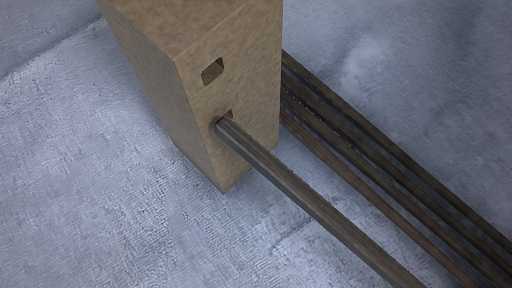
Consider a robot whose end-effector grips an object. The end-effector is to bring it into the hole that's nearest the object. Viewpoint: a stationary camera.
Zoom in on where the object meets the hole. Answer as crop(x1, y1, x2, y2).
crop(170, 70, 290, 190)
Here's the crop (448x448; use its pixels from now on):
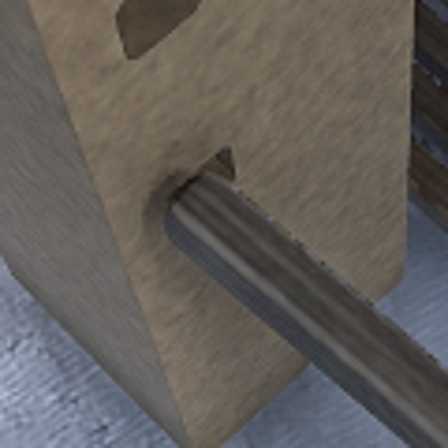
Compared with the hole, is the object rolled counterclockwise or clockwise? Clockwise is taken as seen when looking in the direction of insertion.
clockwise
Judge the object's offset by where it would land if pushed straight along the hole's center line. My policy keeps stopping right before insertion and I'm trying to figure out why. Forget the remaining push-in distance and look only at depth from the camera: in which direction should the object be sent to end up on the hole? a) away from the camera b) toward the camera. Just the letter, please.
a
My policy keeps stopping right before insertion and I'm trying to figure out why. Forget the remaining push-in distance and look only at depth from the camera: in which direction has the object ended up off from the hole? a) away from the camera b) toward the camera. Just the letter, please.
b
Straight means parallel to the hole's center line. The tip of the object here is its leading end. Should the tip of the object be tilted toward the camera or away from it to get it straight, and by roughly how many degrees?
Away from the camera, 17°
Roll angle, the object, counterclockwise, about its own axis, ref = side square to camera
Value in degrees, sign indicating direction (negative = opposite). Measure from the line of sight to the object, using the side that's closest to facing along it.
-25
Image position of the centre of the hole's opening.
(202, 188)
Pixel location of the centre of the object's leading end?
(178, 192)
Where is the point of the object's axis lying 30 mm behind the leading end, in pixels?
(430, 409)
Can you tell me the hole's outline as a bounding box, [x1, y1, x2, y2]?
[165, 141, 237, 233]
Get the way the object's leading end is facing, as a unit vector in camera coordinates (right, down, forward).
[-0.76, -0.65, 0.02]
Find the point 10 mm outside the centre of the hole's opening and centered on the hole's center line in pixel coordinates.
(272, 254)
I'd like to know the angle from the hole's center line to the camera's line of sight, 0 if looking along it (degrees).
67°
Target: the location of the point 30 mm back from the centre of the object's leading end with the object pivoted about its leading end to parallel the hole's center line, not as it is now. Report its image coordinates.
(414, 417)
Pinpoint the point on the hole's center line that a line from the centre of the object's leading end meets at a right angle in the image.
(223, 208)
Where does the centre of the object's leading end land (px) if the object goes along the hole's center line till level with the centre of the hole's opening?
(155, 171)
